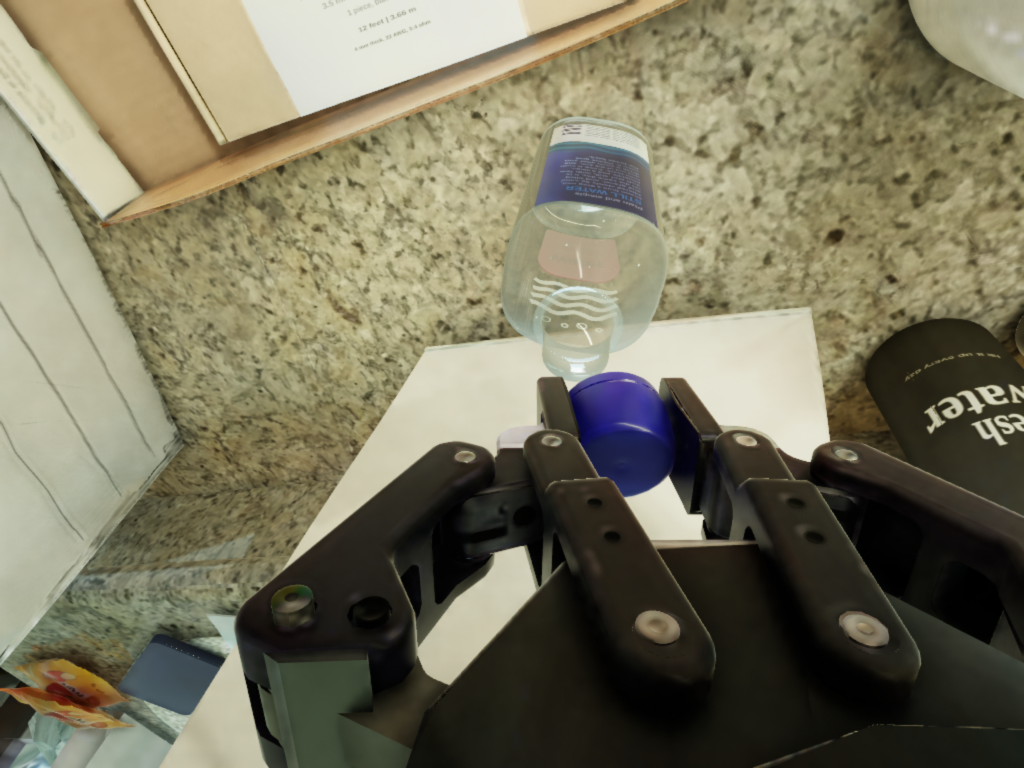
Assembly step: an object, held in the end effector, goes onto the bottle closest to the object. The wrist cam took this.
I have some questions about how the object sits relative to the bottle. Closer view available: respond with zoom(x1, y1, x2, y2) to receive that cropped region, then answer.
zoom(470, 210, 800, 540)
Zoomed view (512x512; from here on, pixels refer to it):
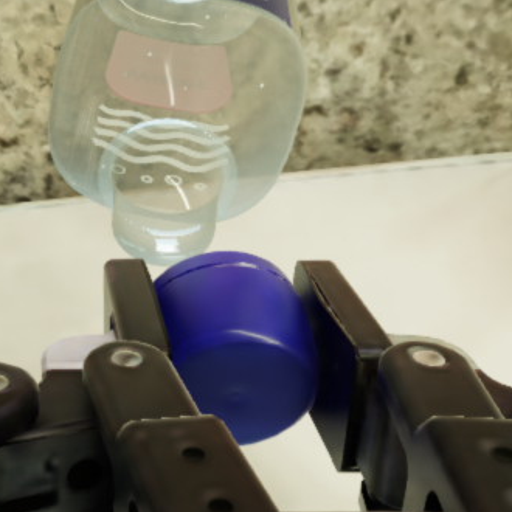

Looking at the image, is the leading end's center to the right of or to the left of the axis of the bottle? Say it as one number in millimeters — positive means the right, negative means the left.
11.3

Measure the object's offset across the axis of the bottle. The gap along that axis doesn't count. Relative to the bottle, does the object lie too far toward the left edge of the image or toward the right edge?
It lies too far toward the right edge.

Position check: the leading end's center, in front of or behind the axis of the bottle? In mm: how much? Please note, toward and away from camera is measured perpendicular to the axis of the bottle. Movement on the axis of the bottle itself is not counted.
9.4 mm in front

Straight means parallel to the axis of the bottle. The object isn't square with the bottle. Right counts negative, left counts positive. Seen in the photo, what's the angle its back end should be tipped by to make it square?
8°

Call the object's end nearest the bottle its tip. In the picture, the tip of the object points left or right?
left

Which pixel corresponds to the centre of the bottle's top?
(163, 226)

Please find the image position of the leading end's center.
(216, 308)

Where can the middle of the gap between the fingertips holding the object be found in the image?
(214, 304)

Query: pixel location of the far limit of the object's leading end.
(212, 363)

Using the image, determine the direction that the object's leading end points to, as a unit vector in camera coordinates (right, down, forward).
[-0.02, -0.64, 0.77]

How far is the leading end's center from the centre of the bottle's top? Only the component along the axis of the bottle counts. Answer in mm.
37.8 mm

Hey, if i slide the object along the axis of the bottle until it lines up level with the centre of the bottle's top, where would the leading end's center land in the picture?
(217, 192)
